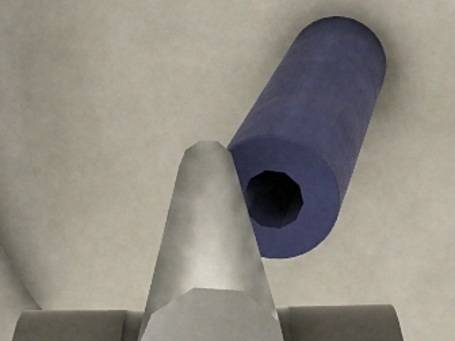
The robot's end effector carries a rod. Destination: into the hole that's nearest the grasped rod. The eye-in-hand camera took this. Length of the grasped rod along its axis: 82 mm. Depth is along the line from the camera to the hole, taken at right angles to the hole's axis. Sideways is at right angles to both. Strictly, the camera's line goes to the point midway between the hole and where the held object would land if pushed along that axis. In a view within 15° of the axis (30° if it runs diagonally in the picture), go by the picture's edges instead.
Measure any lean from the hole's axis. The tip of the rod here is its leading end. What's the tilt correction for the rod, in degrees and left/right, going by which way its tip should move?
4.3° right
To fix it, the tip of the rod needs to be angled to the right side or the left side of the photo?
It needs to be angled to the right side.
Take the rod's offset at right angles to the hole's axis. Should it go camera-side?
No.
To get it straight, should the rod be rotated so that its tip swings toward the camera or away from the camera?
Toward the camera
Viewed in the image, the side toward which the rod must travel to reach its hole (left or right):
Right
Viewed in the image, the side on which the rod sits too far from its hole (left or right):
Left
